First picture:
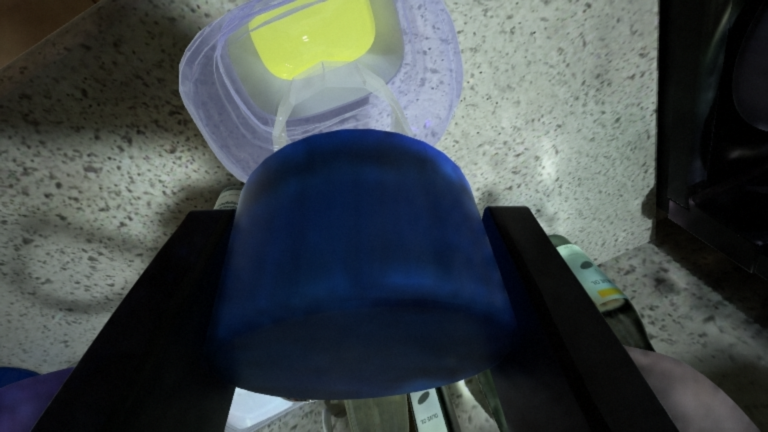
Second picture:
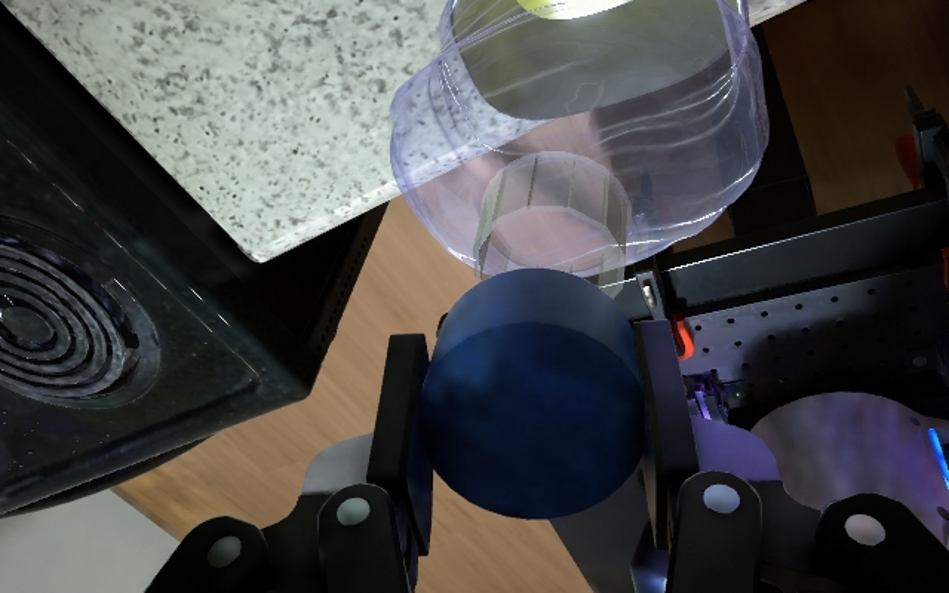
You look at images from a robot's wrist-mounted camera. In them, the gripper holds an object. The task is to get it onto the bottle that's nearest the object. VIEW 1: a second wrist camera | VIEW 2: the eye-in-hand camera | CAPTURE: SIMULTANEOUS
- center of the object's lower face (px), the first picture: [358, 217]
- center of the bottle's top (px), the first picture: [345, 153]
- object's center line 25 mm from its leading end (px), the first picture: [365, 356]
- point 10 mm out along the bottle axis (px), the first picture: [349, 170]
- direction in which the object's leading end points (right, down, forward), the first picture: [-0.08, -0.78, 0.62]
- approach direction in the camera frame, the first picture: [-0.18, -0.57, 0.80]
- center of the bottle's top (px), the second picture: [548, 267]
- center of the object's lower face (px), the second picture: [536, 358]
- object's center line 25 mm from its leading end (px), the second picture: [532, 425]
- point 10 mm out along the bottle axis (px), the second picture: [544, 295]
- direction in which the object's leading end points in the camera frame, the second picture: [0.09, -0.42, 0.90]
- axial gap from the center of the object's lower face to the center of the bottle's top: 29.5 mm
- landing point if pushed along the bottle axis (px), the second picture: [548, 268]
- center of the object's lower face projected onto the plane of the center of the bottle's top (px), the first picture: [345, 152]
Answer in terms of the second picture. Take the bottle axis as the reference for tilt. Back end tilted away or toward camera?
toward
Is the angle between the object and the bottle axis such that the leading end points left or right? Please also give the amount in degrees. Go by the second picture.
left, 2°
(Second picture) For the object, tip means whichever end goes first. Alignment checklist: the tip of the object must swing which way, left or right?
right
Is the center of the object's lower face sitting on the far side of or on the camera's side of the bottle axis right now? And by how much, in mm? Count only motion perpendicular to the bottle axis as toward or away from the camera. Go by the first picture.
camera's side, 0.3 mm
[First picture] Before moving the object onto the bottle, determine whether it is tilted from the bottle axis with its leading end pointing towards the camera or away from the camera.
towards
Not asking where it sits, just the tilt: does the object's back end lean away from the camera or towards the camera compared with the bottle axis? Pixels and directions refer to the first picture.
away
